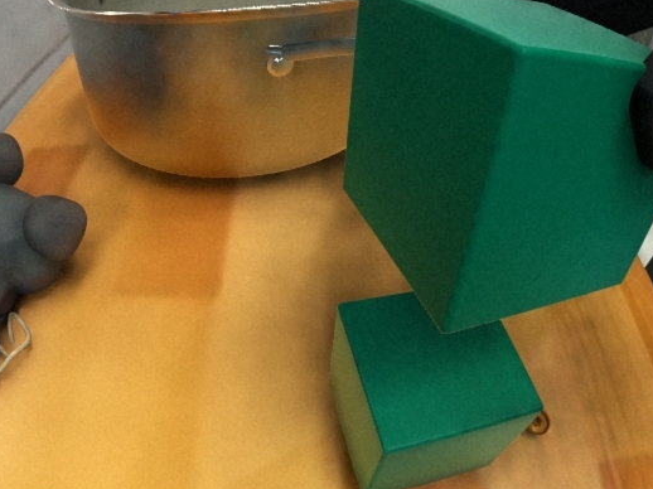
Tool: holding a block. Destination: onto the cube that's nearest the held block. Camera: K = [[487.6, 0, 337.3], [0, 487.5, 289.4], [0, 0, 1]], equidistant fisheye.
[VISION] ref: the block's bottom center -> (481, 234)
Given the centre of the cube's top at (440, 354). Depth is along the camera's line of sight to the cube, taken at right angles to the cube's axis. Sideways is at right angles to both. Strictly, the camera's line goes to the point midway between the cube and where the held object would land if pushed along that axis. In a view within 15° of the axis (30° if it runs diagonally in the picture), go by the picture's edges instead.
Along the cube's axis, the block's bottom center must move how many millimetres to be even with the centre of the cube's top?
26.3 mm
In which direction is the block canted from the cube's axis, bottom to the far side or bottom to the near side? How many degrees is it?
7.0° to the near side
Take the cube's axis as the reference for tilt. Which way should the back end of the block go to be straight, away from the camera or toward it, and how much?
Toward the camera, 7.0 degrees.
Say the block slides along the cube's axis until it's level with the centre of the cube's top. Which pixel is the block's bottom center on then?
(437, 343)
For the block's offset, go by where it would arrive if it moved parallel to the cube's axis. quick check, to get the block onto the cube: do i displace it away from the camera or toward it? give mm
toward the camera, 1.9 mm
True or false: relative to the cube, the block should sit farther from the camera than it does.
False
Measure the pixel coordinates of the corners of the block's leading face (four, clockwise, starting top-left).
(340, 189), (503, 172), (622, 285), (441, 338)
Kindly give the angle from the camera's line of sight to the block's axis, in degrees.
57.2
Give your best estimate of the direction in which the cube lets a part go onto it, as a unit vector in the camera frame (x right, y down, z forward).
[-0.07, 0.63, 0.77]
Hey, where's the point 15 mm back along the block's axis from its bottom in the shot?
(510, 132)
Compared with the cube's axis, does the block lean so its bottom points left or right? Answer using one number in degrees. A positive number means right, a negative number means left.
3.6
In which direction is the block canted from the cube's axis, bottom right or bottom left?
Right
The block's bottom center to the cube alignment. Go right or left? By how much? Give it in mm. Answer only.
1.3 mm right
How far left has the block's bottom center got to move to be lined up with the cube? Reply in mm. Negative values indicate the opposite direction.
-1.3
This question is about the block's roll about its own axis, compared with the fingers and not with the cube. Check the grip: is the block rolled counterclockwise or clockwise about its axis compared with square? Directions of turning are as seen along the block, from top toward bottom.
Counterclockwise
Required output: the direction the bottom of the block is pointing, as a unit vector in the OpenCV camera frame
[-0.07, 0.73, 0.68]
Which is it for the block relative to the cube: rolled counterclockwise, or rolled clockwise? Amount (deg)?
5.6° counterclockwise
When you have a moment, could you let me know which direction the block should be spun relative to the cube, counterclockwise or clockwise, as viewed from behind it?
Clockwise
